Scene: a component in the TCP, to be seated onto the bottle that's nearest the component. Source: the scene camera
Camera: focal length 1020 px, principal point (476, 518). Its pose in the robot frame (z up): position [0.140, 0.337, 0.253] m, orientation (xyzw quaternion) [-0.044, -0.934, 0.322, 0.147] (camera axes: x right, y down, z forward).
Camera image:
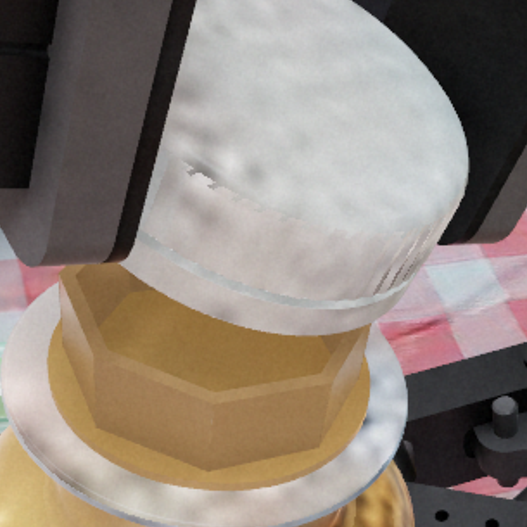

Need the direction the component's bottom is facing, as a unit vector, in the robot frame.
[0.24, -0.09, -0.97]
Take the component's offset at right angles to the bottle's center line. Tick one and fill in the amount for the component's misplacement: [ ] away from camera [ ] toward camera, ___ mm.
Away from camera, 3.0 mm
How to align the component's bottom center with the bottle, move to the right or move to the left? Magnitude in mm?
1.2 mm left
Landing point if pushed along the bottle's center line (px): (234, 276)
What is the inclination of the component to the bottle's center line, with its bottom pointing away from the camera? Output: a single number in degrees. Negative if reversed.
4
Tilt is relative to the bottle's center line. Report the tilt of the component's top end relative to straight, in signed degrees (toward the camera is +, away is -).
+4°
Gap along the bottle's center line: 10.3 mm
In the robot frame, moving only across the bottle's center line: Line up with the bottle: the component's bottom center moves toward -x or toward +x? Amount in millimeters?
1.4 mm +x
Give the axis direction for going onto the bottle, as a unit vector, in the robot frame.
[0.00, 0.00, -1.00]
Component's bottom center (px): (242, 189)
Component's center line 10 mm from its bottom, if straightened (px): (250, 90)
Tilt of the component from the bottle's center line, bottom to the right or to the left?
Left
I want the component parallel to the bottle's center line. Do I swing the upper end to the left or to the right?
Left
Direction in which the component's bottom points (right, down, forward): [-0.48, 0.52, 0.70]
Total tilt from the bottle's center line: 15 degrees
